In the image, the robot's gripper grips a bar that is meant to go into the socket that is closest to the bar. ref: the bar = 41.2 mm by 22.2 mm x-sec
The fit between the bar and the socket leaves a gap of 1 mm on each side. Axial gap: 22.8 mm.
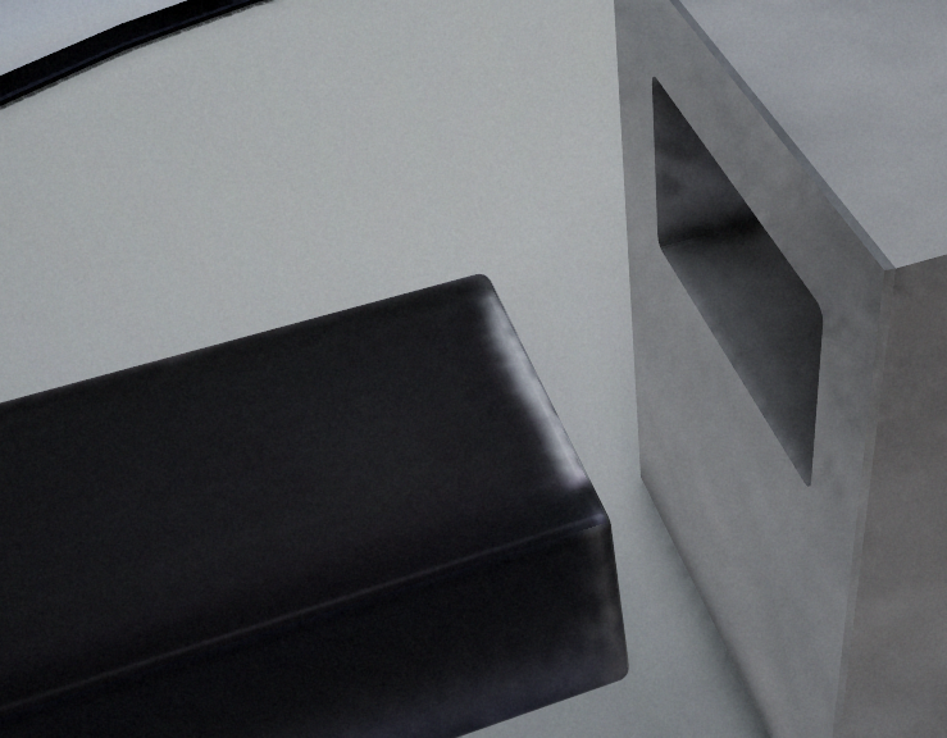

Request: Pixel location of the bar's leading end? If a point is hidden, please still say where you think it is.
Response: (556, 461)

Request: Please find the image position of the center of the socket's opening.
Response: (727, 272)

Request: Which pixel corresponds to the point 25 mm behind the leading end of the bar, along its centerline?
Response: (311, 537)

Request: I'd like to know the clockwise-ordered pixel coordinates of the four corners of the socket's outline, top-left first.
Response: (651, 71), (823, 310), (810, 492), (657, 244)

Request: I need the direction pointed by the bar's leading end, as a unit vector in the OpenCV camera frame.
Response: [0.93, -0.28, 0.23]

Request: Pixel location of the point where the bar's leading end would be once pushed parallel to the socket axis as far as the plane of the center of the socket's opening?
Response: (762, 401)

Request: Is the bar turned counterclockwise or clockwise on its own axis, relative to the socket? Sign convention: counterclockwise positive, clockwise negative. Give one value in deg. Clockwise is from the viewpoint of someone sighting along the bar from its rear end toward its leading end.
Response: +4

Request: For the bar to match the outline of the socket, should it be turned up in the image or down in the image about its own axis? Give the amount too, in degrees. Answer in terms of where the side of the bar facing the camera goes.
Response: 4° down

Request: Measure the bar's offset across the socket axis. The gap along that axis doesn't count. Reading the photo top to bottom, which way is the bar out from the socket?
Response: Toward the bottom

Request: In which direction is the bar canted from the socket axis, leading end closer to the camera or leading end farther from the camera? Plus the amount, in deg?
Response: 0°

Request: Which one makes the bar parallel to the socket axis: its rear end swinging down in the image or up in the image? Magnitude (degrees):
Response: 1° up

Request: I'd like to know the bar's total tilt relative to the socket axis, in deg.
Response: 1
